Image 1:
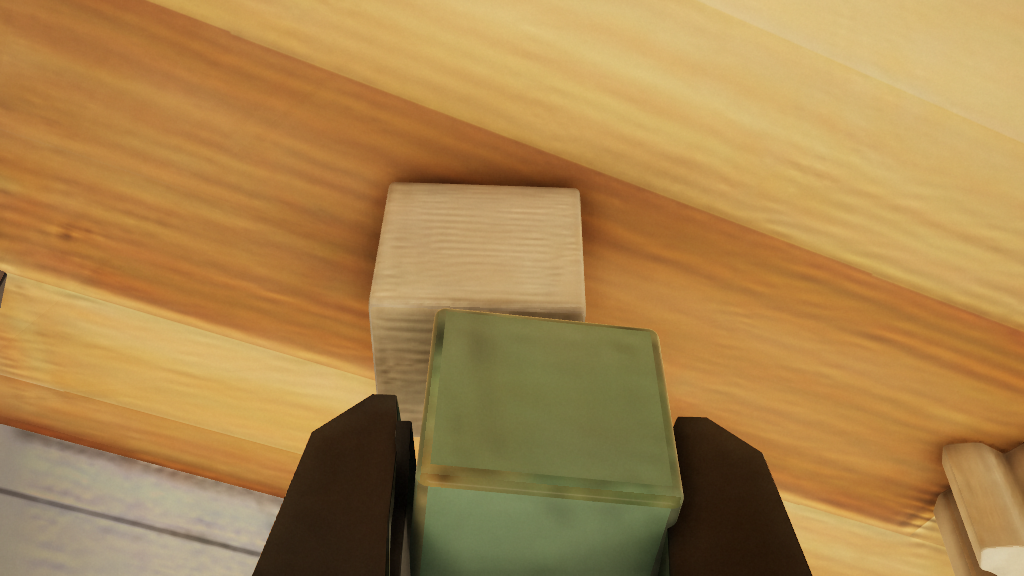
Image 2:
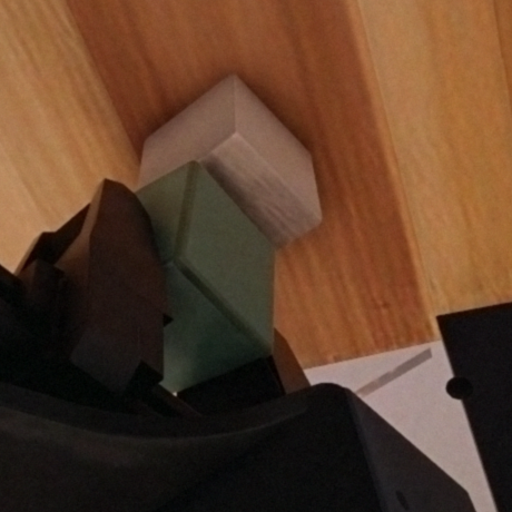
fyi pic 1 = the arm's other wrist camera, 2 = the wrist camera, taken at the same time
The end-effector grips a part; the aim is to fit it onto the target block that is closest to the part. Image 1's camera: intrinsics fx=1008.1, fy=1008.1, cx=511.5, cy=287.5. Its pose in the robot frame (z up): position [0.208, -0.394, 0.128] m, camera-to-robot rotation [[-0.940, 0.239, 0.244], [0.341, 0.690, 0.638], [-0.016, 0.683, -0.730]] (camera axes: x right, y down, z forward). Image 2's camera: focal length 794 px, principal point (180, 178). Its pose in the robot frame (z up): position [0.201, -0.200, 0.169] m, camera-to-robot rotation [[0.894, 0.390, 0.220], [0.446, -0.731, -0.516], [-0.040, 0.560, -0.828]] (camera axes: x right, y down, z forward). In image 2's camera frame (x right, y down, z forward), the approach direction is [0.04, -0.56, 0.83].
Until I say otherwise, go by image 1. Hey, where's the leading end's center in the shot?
(533, 398)

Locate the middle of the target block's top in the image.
(476, 380)

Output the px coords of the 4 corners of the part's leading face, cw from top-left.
(435, 302), (660, 324), (619, 481), (421, 463)

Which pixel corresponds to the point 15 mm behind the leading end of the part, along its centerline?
(533, 481)

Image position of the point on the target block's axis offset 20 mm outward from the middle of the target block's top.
(470, 493)

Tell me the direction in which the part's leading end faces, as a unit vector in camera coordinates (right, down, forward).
[0.02, -0.61, 0.80]

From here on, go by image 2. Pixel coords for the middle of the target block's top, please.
(228, 215)

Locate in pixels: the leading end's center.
(180, 232)

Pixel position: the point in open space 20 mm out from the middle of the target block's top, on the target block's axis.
(229, 276)

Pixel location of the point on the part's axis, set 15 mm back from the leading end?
(171, 284)

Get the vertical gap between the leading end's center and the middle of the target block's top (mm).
8.7

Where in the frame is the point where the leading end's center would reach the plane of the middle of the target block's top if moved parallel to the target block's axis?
(181, 208)

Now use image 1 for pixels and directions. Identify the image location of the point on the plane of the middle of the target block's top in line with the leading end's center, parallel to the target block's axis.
(533, 351)

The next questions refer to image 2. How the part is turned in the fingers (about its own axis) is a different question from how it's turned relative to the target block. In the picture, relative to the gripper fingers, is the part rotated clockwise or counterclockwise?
It's rotated clockwise.

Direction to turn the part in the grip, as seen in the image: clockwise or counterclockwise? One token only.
counterclockwise

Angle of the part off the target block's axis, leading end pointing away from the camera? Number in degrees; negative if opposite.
-4

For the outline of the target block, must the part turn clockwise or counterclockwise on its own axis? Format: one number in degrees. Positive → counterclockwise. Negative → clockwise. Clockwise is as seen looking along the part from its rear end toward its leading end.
5

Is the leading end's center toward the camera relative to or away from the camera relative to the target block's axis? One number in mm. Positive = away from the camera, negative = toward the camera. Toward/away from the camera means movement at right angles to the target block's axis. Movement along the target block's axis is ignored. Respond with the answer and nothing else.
-1.7

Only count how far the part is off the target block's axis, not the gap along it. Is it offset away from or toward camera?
Toward

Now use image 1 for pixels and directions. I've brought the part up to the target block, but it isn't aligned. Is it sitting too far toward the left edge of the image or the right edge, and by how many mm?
The right edge, 8.2 mm
